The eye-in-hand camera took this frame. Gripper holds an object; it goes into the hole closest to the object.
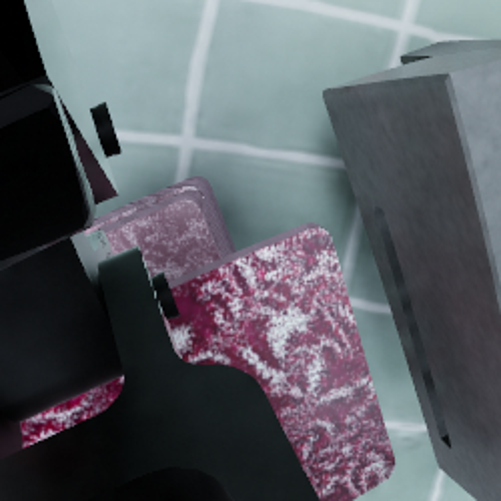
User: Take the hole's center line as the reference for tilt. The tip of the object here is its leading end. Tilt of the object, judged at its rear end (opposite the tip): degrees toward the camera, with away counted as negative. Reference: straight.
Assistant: 11°
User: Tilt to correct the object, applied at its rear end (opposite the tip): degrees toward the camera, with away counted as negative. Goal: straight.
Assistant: -11°
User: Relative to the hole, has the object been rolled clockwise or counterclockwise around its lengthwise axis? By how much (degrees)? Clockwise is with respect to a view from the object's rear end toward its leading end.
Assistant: 3° counterclockwise
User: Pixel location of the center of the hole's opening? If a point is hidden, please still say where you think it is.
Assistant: (415, 337)
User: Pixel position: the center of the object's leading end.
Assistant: (364, 354)
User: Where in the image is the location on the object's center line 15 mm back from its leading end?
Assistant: (303, 387)
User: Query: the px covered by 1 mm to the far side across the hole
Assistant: 1.7
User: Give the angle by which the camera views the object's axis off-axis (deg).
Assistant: 63
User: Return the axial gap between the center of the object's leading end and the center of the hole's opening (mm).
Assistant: 12
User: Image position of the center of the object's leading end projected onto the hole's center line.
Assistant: (366, 363)
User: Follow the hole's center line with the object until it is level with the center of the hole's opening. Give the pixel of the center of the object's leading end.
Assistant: (414, 328)
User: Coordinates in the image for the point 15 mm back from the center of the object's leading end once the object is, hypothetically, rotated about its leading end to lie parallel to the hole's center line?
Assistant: (299, 388)
